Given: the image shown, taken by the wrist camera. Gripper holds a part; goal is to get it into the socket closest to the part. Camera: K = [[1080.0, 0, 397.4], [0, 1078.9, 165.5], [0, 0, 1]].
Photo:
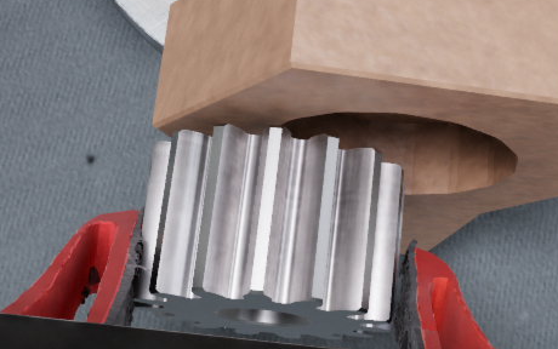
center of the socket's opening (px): (389, 157)
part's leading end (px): (280, 166)
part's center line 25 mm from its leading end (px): (263, 314)
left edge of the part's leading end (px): (153, 153)
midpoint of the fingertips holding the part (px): (269, 252)
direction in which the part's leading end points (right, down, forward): [0.08, -0.95, 0.30]
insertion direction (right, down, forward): [0.07, -0.95, 0.30]
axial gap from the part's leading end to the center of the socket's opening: 3.1 mm
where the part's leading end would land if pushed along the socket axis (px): (282, 149)
